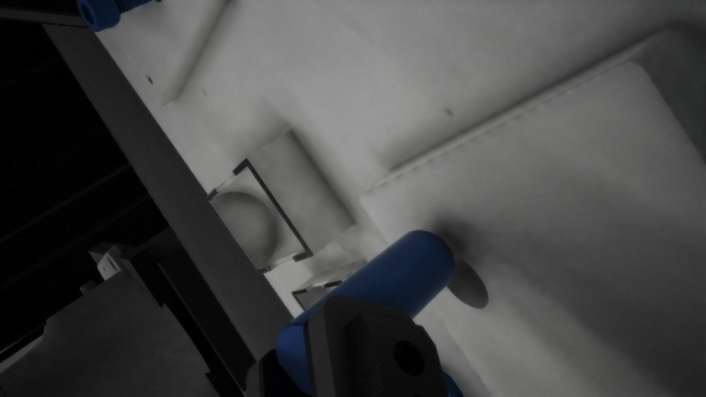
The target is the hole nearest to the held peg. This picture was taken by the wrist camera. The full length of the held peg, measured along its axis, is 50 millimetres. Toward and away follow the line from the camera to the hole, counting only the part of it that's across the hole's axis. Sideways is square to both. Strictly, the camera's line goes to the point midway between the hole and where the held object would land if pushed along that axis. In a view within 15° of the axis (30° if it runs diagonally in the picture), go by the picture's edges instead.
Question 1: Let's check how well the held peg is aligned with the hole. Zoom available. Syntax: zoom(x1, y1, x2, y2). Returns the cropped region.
zoom(310, 127, 580, 397)
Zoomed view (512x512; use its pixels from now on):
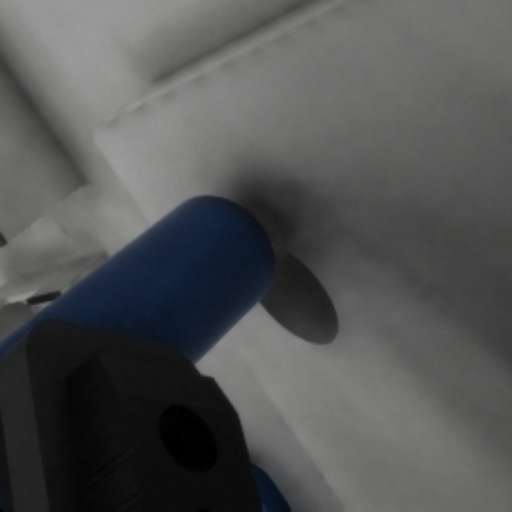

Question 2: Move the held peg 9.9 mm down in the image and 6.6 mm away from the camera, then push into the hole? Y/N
No. Tilt the held peg's back end 27° away from the camera, pivoting on its leading end. Then make that move, and guide it straight in.
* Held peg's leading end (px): (219, 251)
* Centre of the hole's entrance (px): (288, 293)
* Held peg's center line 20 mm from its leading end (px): (145, 316)
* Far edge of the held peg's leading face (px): (183, 285)
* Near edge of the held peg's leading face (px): (257, 216)
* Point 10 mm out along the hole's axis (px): (237, 337)
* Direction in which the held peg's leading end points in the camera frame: [0.52, -0.31, 0.80]
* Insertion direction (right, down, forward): [0.73, -0.53, 0.43]
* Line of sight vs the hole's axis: 62°
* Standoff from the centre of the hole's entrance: 7.1 mm
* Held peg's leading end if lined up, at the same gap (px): (252, 324)
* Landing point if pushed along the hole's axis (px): (256, 221)
